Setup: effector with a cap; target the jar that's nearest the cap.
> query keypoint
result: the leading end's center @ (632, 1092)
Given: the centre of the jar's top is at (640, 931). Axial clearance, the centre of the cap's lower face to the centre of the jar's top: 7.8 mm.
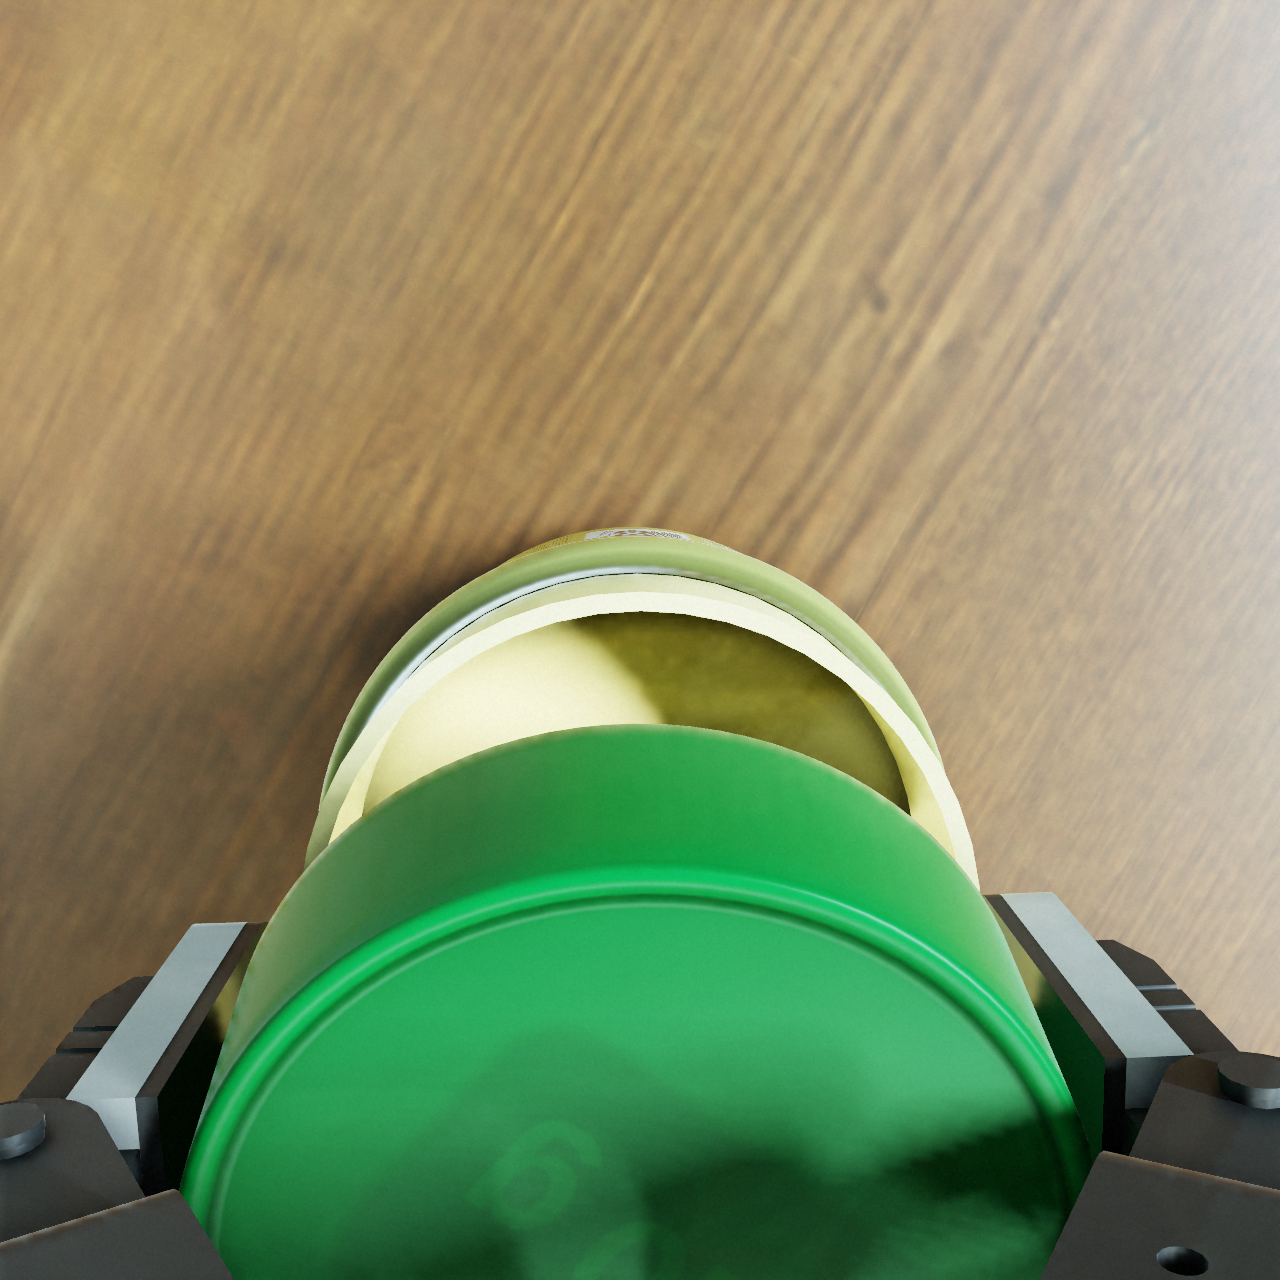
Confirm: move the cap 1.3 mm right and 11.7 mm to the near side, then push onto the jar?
No. Swing the cap's rear end 12° to the near side, pivoting on its leading end. Then make that move, and push it straight on.

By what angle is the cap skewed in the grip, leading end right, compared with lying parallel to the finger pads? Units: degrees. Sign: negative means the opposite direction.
0

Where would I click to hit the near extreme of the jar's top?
(625, 588)

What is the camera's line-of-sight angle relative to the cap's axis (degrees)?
36°

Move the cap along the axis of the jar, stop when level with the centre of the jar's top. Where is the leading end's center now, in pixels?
(631, 1057)

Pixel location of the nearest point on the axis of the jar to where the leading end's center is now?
(642, 960)

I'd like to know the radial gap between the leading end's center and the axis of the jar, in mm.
11.7 mm
